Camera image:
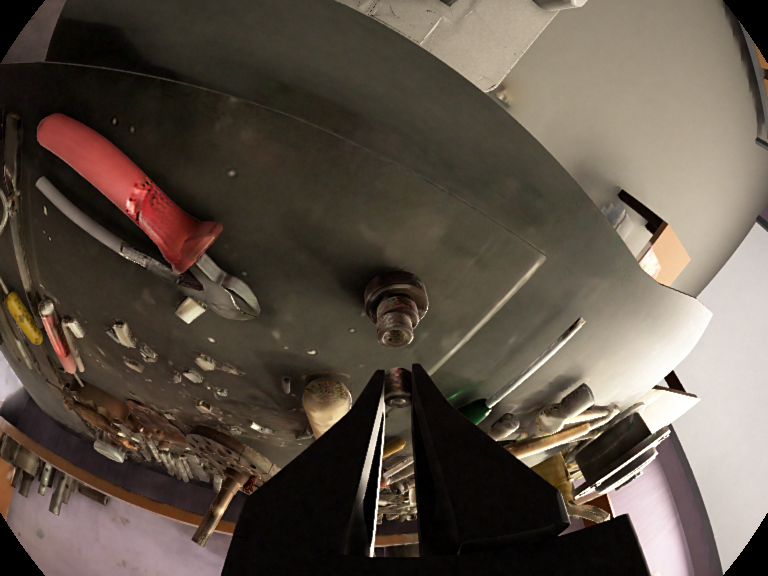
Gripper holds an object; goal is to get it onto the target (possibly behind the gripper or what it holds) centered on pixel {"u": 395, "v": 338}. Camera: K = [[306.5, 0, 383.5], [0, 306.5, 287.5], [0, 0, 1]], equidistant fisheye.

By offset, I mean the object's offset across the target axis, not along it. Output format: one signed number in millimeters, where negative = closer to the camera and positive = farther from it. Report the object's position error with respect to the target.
-2
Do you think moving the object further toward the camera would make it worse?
Yes
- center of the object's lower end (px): [398, 374]
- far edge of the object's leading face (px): [399, 382]
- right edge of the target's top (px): [413, 336]
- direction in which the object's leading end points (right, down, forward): [0.02, -0.66, 0.75]
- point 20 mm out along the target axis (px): [400, 377]
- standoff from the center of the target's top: 20 mm
